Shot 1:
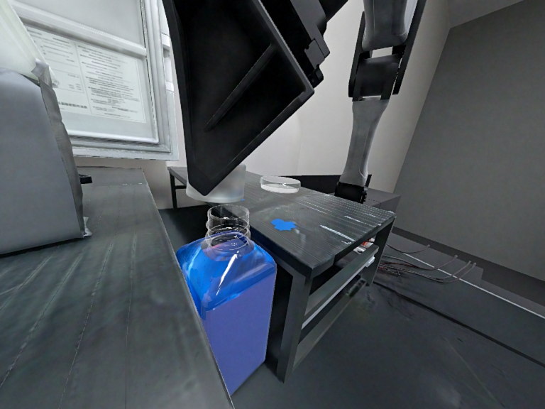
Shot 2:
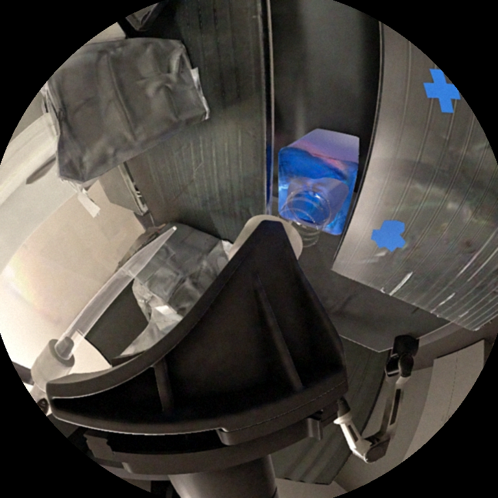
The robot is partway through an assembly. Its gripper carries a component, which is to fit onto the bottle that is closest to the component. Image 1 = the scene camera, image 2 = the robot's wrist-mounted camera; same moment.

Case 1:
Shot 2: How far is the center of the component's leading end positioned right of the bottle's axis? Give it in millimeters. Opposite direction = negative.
-10
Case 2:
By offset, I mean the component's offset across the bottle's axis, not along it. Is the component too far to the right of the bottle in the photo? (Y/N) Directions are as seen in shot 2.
N
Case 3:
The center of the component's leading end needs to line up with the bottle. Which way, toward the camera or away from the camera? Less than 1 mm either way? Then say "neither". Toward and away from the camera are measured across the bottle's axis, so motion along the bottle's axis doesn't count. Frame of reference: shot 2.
toward
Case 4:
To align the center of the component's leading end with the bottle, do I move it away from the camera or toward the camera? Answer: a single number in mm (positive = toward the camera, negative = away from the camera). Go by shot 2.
4
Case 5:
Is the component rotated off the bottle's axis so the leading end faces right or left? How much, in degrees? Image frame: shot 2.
left, 5°
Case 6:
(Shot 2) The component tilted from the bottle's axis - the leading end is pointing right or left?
left
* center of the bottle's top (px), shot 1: (228, 210)
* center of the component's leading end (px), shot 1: (216, 194)
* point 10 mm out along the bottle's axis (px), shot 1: (229, 199)
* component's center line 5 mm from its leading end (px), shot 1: (216, 188)
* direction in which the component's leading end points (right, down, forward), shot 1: [-0.18, 0.94, 0.28]
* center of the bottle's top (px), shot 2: (296, 229)
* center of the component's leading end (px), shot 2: (272, 239)
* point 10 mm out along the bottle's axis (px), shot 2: (291, 238)
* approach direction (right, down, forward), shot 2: [0.51, -0.67, 0.54]
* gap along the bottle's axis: 15 mm
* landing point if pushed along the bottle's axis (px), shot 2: (282, 225)
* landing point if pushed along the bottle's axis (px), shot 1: (216, 213)
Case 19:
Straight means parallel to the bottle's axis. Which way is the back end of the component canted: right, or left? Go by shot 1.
It's canted right.
